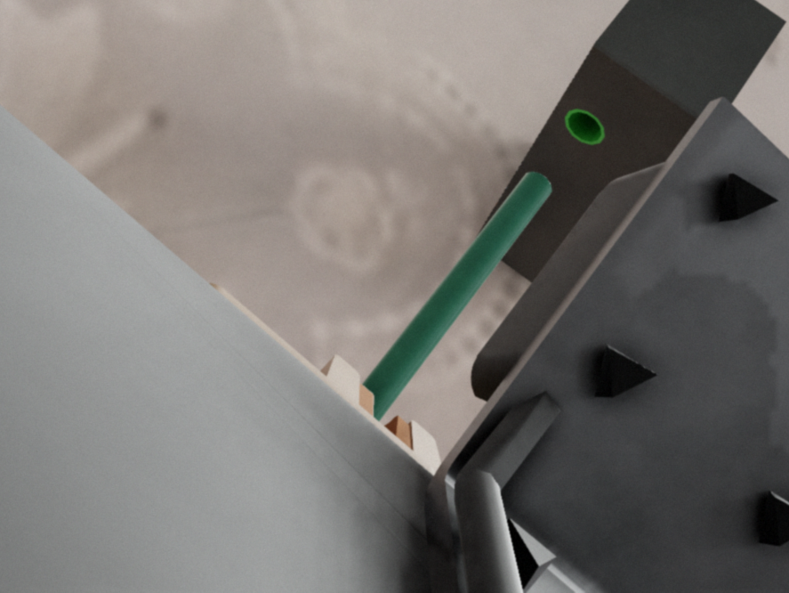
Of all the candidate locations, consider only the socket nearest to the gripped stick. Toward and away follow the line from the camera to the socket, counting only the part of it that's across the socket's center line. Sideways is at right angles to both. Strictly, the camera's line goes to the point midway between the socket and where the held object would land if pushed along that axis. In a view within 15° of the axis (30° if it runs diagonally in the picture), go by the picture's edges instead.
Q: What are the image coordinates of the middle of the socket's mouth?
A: (584, 127)
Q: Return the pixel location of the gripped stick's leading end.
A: (539, 182)
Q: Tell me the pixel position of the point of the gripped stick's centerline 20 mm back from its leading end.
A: (473, 268)
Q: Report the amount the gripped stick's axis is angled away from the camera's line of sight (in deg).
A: 53°
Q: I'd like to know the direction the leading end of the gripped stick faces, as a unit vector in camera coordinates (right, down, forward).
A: [0.52, -0.63, 0.58]
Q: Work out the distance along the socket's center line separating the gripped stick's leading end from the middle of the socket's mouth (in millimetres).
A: 16.9 mm
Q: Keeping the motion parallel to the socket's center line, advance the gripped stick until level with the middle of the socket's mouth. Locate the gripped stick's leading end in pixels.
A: (588, 117)
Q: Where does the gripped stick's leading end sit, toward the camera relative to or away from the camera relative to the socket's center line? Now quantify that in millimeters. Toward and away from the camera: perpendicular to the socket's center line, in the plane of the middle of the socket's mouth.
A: toward, 2.4 mm
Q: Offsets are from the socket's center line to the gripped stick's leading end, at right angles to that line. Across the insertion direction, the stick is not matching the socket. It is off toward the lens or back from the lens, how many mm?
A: Toward the lens, 2.4 mm.
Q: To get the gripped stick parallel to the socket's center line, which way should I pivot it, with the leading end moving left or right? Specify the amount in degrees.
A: 0°
